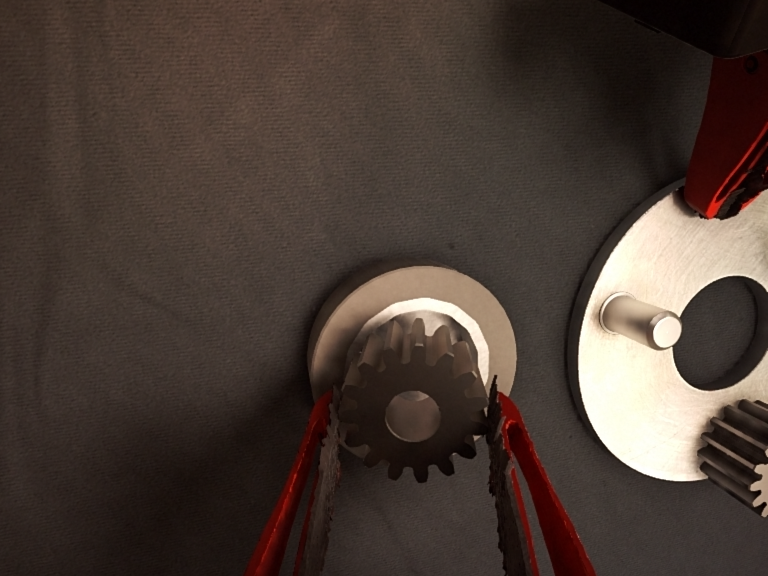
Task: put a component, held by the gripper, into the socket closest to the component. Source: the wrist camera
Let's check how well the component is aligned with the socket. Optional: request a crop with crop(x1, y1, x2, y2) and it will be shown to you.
crop(250, 230, 500, 480)
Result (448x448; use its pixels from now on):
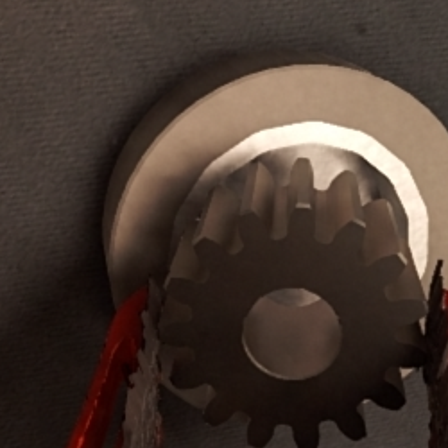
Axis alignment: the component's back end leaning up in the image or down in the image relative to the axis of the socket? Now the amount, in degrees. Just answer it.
0°
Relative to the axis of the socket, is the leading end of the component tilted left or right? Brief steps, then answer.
Leading end at [293, 268]
20 mm back along its center line: [292, 317]
If it were straight, that would be at [327, 316]
The difference has a component of 33.6 px left
At about 5.99 px/mm, that's 33.6 / 5.99 = 5.6 mm
Its back end leans asin(5.6 / 20) = 16° that way, so its leading end points right
So: right
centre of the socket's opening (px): [302, 253]
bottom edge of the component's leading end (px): [292, 373]
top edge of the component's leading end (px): [295, 156]
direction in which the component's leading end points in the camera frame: [0.07, -0.22, 0.97]
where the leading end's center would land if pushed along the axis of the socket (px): [284, 254]
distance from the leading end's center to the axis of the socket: 3.6 mm
